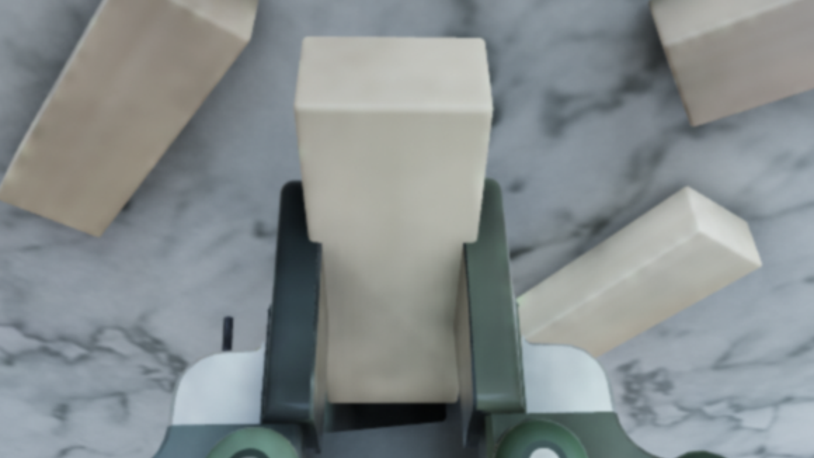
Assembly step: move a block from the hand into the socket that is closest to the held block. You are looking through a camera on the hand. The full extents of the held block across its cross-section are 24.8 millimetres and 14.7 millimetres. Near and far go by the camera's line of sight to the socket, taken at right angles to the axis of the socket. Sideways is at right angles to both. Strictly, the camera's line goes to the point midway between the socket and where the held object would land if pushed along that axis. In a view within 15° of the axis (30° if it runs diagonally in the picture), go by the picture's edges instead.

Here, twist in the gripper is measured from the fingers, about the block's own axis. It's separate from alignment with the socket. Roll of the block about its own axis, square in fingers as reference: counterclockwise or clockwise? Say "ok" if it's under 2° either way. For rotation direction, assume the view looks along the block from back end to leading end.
ok

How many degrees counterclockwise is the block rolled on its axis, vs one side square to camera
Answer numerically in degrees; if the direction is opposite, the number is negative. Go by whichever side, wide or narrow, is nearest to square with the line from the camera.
0

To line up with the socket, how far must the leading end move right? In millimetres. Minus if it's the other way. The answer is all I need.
-4

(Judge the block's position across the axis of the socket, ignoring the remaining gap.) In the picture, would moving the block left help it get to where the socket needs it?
Yes

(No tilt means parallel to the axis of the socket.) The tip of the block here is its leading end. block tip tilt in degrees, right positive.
-13

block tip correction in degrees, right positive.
13

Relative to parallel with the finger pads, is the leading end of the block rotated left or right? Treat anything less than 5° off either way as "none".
none
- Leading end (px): [392, 370]
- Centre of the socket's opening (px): [383, 390]
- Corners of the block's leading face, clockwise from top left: [331, 337], [454, 337], [457, 404], [327, 404]
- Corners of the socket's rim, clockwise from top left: [325, 362], [444, 349], [446, 421], [319, 433]
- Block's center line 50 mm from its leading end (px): [393, 200]
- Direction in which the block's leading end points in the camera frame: [-0.02, 0.70, 0.72]
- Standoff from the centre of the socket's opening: 7 mm
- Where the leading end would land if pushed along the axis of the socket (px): [400, 386]
